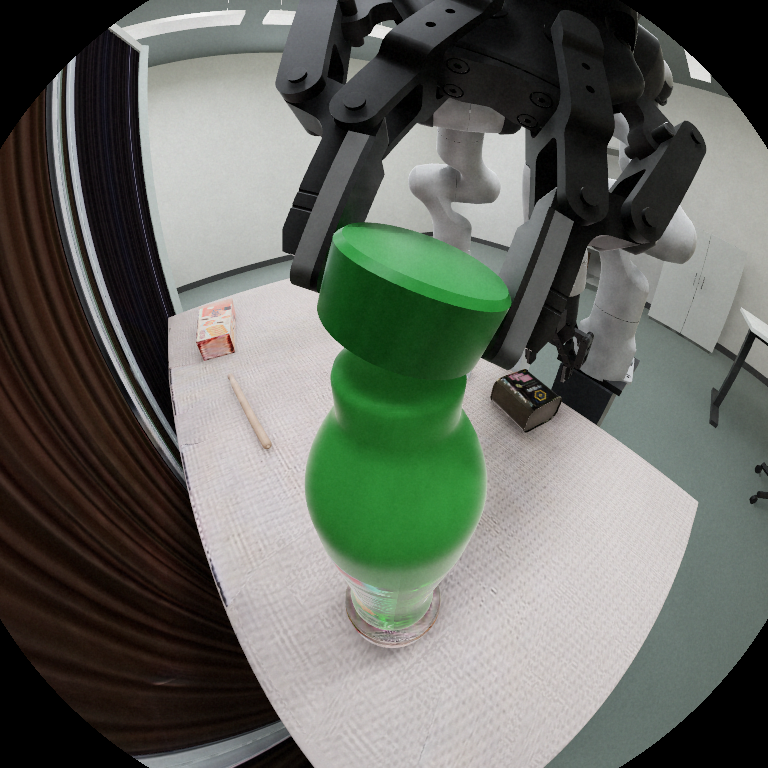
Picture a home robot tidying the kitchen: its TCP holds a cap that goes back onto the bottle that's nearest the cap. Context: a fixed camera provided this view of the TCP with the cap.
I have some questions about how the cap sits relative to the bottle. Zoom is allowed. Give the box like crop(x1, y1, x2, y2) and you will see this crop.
crop(270, 230, 530, 490)
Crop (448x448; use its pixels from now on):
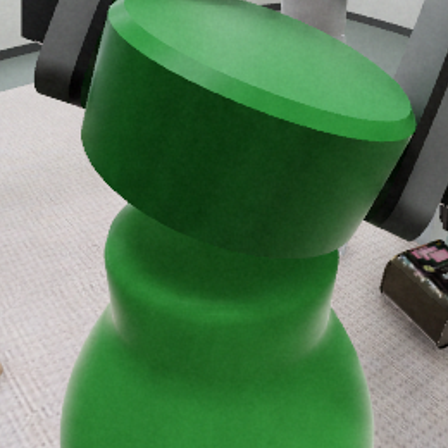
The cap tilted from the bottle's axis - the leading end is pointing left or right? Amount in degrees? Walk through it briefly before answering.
Leading end at x=227, y=156
10 mm back along its center line: x=252, y=93
If it were straight, that would be at x=228, y=87
The difference has a component of 24.2 px right
At about 7.86 px/mm, that's 24.2 / 7.86 = 3.1 mm
Its tail end leans asin(3.1 / 10) = 18° that way, so its leading end points left
Answer: left, 18°
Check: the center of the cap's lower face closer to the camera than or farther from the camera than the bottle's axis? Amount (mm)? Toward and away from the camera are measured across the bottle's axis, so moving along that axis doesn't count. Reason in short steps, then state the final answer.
Leading end at x=227, y=156, bottle at x=222, y=229
Gap along the axis ≈ 10.1 mm
Pushed straight on, it lands at x=225, y=218
Its miss has a component of 11.2 px farther from the camera
Scale that way ≈ 3.82 px/mm
Offset = 11.2 / 3.82 = 2.9 mm
Answer: farther, 2.9 mm
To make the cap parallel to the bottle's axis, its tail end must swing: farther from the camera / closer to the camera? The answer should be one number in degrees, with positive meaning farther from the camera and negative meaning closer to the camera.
3
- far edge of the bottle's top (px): x=223, y=174
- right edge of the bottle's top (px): x=338, y=233
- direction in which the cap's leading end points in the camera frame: [-0.29, 0.71, 0.64]
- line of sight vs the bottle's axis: 56°
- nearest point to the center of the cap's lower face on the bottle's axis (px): x=223, y=166
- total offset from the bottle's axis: 3.0 mm
